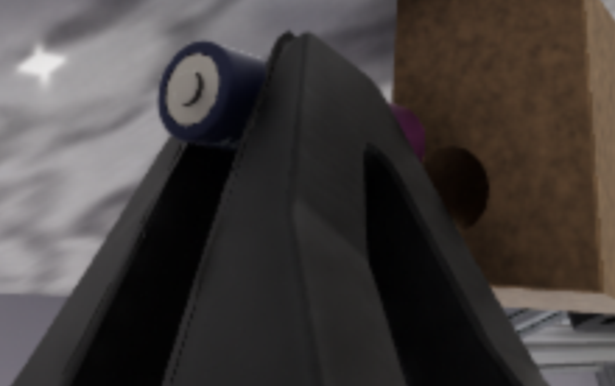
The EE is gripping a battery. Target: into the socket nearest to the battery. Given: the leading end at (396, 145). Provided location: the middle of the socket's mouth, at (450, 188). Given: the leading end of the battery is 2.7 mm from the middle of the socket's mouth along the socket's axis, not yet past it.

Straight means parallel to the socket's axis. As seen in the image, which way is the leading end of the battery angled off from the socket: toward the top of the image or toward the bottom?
top

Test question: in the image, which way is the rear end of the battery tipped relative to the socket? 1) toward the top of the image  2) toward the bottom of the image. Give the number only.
2

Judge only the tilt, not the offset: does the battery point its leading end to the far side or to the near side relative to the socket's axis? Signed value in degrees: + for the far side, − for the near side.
-2.5

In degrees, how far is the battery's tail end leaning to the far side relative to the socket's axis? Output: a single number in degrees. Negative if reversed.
2.5

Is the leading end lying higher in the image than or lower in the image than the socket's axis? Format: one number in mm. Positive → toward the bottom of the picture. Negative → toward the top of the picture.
-1.6

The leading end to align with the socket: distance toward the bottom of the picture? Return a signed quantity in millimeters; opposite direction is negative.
1.6

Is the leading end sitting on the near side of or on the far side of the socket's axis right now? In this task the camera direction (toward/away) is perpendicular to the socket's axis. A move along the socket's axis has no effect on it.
far side
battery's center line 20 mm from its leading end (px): (315, 122)
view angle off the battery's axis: 30.6°
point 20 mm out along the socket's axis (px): (388, 155)
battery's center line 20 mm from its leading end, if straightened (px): (329, 107)
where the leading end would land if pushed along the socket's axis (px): (404, 149)
